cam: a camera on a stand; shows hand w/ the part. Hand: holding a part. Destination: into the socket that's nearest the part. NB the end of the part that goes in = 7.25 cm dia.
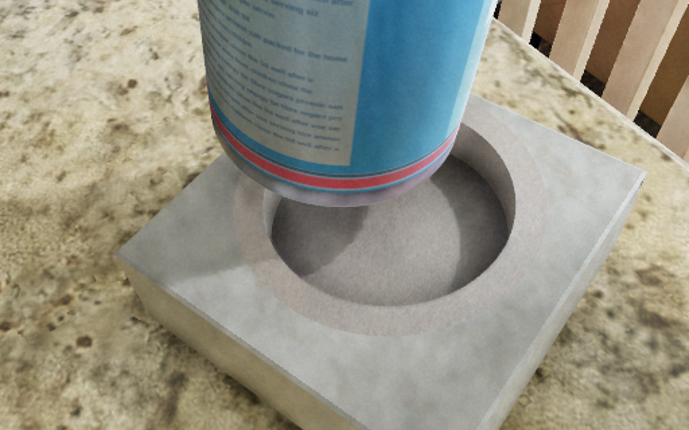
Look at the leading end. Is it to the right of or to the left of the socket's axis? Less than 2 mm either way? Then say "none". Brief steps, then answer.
Leading end at (335, 111), socket at (387, 195)
Gap along the axis ≈ 15.2 mm
Pushed straight in, it lands at (338, 145)
Its miss has a component of 45.9 px to the left
Scale that way ≈ 3.29 px/mm
Offset = 45.9 / 3.29 = 14.0 mm
=> left

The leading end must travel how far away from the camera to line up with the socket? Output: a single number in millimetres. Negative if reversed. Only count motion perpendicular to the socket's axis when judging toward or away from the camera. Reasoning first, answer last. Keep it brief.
Leading end at (335, 111), socket at (387, 195)
Gap along the axis ≈ 15.2 mm
Pushed straight in, it lands at (338, 145)
Its miss has a component of 53.3 px further from the camera
Scale that way ≈ 2.54 px/mm
Offset = 53.3 / 2.54 = 21.0 mm
=> -21.0

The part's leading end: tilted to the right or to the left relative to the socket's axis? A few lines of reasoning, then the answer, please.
Leading end at (335, 111)
30 mm back along its center line: (342, 32)
If it were straight, that would be at (327, 30)
The difference has a component of 14.9 px to the right
At about 3.82 px/mm, that's 14.9 / 3.82 = 3.9 mm
Its top leans asin(3.9 / 30) = 7° that way, so its leading end points to the left
=> left
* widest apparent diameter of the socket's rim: 253 px
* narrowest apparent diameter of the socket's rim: 200 px
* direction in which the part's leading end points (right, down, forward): [-0.07, 0.57, 0.82]
